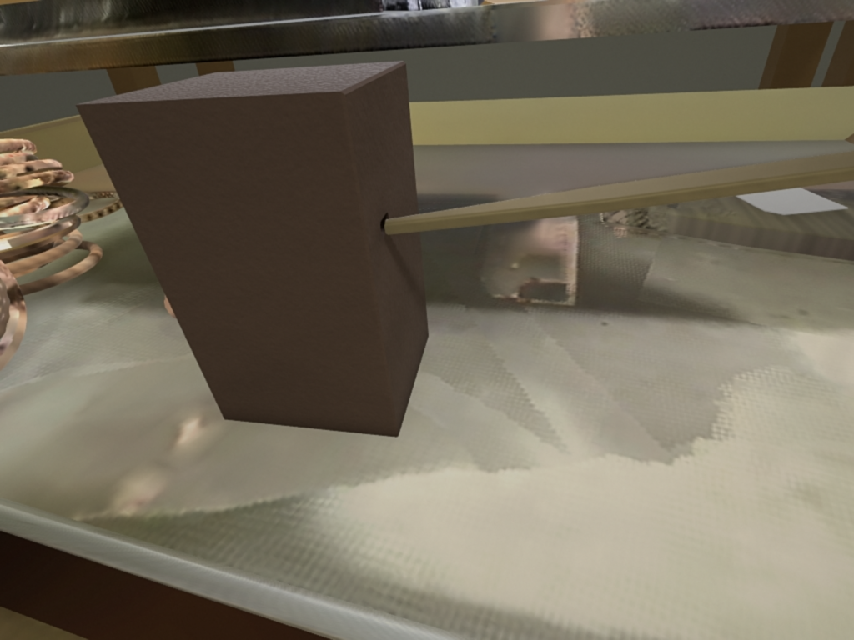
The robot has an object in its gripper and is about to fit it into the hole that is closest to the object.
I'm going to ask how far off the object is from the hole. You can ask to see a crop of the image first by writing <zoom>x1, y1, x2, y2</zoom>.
<zoom>350, 160, 540, 350</zoom>
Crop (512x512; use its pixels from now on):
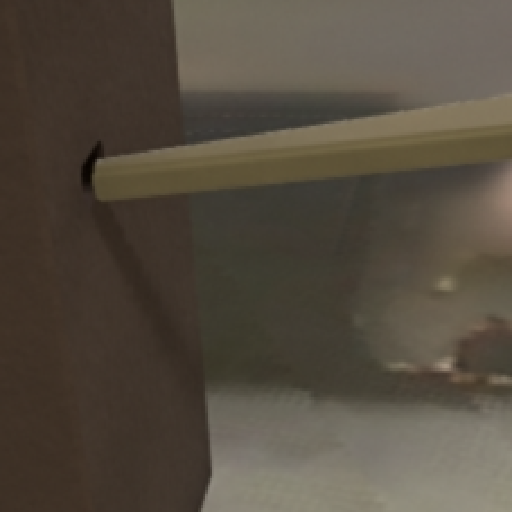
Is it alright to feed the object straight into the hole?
No. Swing the object's rear end 8° down in the image and 8° towards the camera, pivoting on its leading end. Roll it 5° clockwise, as seen from its rear end. Shift the object 3 mm away from the camera. Then push it straight in.
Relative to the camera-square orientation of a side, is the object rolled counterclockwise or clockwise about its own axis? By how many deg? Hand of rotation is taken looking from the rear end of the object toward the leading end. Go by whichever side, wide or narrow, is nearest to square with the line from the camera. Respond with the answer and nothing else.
counterclockwise, 27°
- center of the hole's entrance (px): (94,175)
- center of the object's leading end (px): (95,181)
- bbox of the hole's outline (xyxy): [81, 141, 105, 209]
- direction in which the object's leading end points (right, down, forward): [-0.99, 0.11, 0.08]
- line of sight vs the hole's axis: 73°
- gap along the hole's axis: 1 mm
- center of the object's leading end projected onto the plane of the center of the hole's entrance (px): (83,181)
